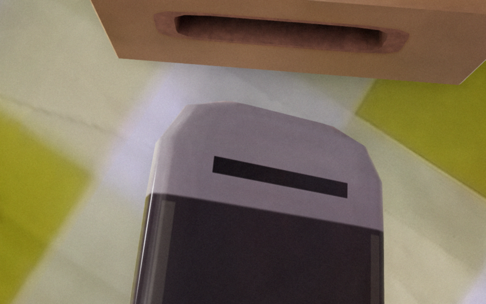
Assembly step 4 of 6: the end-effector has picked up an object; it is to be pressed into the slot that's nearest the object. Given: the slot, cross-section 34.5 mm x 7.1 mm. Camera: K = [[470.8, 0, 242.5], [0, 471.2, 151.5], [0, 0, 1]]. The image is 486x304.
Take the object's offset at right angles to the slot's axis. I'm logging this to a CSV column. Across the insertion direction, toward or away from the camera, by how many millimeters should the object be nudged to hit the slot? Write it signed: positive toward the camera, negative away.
-5.0
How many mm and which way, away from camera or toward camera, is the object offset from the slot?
5.0 mm toward the camera.
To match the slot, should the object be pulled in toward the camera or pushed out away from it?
Pushed out
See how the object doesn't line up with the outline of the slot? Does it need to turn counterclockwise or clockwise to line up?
counterclockwise
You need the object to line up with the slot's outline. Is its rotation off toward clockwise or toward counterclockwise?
It's off toward clockwise.
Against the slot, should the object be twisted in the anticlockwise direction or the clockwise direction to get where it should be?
anticlockwise
